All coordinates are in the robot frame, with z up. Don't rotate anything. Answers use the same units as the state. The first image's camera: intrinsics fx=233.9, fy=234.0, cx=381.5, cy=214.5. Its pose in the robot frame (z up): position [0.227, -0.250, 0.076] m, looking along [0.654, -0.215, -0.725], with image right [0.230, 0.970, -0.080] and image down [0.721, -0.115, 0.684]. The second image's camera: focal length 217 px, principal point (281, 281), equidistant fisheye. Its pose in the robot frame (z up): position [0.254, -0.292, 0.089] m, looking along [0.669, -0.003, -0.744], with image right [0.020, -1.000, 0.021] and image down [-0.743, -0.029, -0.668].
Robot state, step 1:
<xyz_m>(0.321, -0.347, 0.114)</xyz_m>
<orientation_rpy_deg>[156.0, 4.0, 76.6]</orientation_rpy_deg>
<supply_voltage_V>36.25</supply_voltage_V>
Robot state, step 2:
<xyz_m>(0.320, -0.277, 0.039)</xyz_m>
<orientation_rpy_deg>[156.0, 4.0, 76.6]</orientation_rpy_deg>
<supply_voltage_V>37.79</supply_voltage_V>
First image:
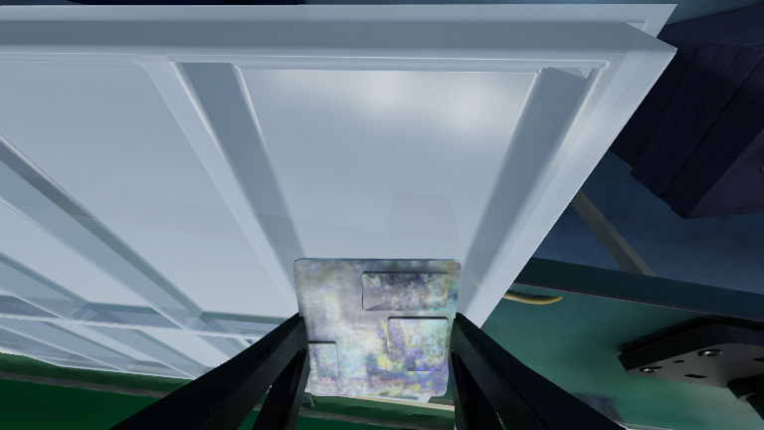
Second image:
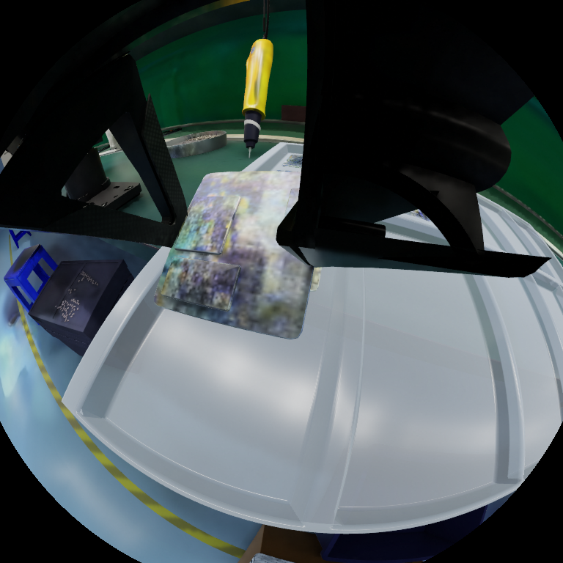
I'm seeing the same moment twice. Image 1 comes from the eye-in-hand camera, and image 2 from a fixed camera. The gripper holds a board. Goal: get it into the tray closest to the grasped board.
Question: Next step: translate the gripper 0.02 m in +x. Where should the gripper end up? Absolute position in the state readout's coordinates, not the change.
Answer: (0.340, -0.277, 0.039)

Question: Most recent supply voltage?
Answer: 37.79 V

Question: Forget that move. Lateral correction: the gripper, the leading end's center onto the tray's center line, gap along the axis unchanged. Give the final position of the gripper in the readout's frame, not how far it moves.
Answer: (0.319, -0.278, 0.039)
